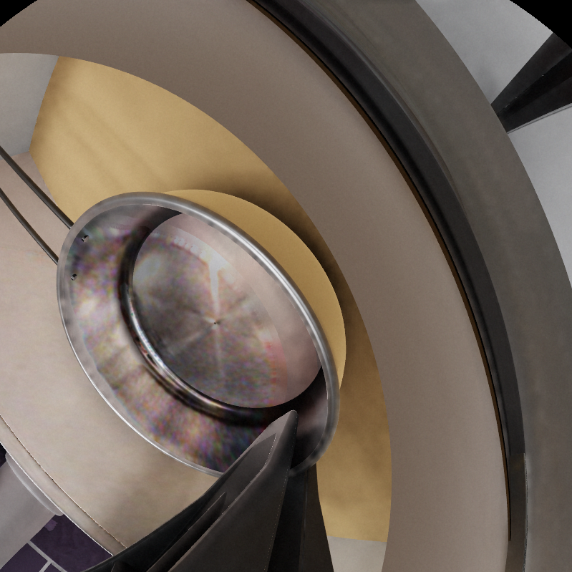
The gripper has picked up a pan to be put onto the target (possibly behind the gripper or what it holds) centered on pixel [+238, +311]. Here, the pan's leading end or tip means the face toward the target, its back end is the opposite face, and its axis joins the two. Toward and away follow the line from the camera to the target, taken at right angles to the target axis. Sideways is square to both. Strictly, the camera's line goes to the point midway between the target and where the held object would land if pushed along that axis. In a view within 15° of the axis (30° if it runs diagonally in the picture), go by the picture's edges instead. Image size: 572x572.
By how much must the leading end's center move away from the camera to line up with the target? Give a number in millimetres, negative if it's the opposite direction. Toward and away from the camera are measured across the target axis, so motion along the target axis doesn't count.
-0.2
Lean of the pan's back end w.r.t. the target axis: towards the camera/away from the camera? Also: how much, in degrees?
6 degrees towards
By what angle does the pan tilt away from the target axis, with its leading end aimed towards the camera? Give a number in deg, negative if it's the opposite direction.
-6
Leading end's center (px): (216, 322)
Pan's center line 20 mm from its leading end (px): (183, 353)
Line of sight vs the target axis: 45 degrees
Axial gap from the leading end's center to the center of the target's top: 11.9 mm
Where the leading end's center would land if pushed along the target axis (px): (234, 307)
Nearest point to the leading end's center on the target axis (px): (220, 327)
